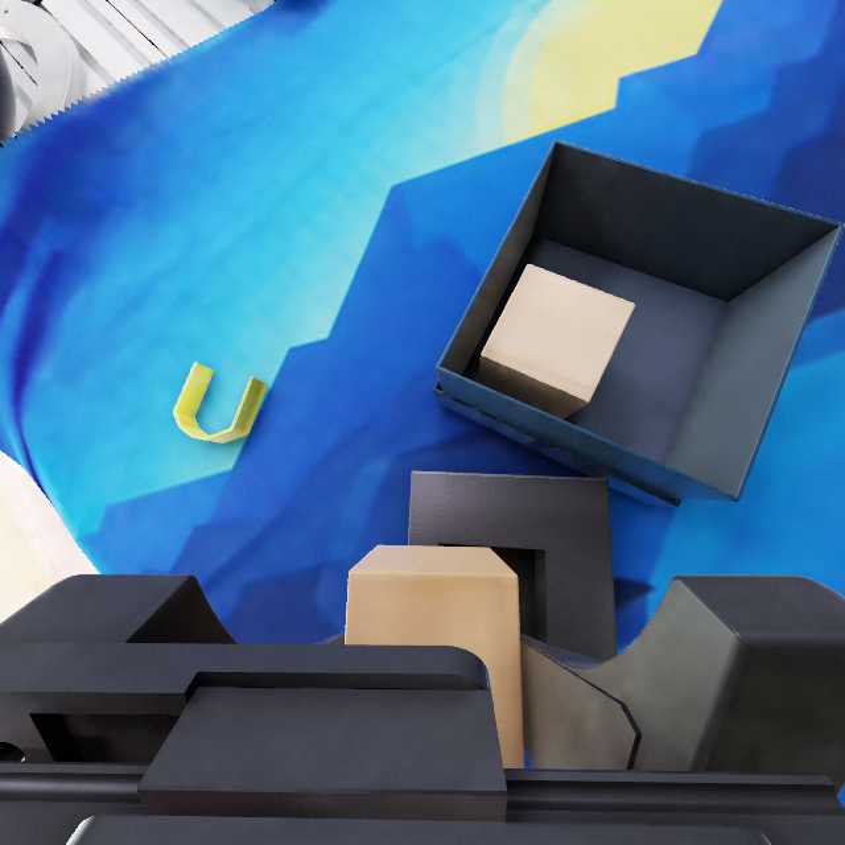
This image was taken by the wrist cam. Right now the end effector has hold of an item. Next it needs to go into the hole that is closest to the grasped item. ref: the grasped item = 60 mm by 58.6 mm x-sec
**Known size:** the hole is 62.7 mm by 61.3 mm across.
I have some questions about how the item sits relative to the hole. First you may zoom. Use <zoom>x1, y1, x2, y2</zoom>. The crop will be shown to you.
<zoom>280, 475, 650, 845</zoom>
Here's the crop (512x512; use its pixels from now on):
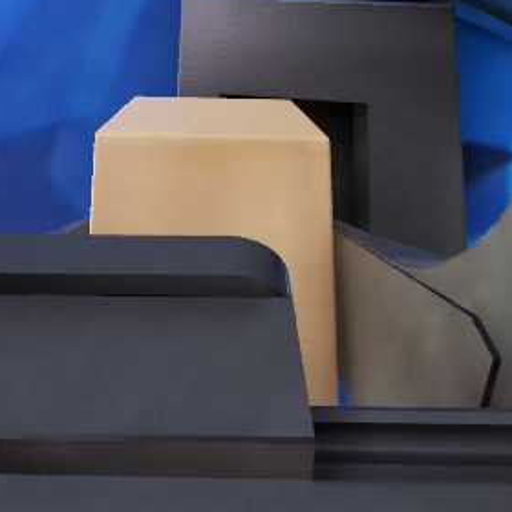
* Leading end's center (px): x=211, y=185
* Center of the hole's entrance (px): x=290, y=179
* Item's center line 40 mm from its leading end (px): x=210, y=233
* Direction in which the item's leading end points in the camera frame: [0.03, 0.20, 0.98]
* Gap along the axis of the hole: 0.0264 m
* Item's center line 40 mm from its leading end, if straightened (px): x=198, y=235
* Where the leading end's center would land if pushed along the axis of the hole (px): x=217, y=163
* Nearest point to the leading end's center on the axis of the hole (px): x=296, y=205

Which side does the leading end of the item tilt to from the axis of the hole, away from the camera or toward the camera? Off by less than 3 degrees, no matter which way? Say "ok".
ok

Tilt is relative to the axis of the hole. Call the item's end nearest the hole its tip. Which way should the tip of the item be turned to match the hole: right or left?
Right

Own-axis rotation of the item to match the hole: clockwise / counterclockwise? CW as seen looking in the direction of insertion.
Clockwise

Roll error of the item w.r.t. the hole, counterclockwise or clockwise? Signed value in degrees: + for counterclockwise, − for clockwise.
2

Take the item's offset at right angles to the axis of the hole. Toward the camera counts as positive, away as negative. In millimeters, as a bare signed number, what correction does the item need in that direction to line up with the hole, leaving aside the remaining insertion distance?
-4.3
